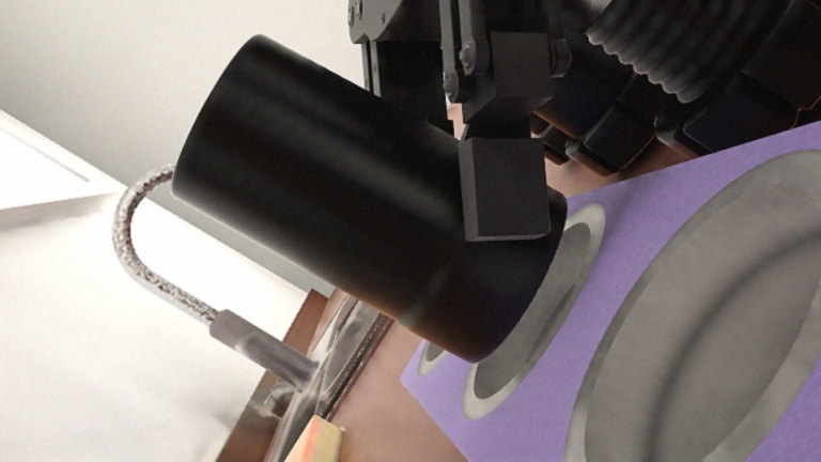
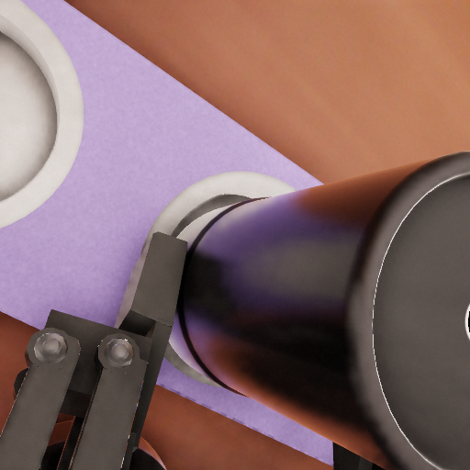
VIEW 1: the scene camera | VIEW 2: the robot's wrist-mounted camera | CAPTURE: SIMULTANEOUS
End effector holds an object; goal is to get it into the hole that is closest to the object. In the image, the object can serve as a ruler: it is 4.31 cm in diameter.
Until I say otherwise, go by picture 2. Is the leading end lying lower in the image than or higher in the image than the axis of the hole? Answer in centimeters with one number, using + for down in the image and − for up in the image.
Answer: 0.34
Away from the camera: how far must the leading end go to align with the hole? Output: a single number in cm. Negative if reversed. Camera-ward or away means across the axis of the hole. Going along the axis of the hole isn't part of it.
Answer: 0.30
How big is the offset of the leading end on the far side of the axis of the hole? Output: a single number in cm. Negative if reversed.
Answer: -0.30
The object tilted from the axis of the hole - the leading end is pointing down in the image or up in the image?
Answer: down
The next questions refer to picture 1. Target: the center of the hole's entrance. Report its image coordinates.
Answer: (529, 309)
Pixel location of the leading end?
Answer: (515, 278)
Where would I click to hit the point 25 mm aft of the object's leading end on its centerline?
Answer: (418, 225)
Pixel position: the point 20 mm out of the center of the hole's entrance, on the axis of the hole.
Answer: (455, 263)
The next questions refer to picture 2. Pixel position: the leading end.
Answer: (241, 292)
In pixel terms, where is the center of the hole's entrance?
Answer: (245, 279)
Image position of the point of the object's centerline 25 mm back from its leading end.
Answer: (289, 298)
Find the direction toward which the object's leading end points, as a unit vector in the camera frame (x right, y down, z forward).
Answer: [-0.38, 0.06, 0.92]
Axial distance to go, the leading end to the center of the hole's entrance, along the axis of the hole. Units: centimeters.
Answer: 0.68 cm
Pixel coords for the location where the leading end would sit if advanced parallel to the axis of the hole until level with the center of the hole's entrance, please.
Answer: (231, 289)
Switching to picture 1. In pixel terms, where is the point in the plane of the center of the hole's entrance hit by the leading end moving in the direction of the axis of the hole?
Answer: (540, 294)
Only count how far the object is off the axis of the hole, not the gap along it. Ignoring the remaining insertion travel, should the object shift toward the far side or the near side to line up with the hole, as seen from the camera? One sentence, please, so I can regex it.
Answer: It should shift toward the far side.
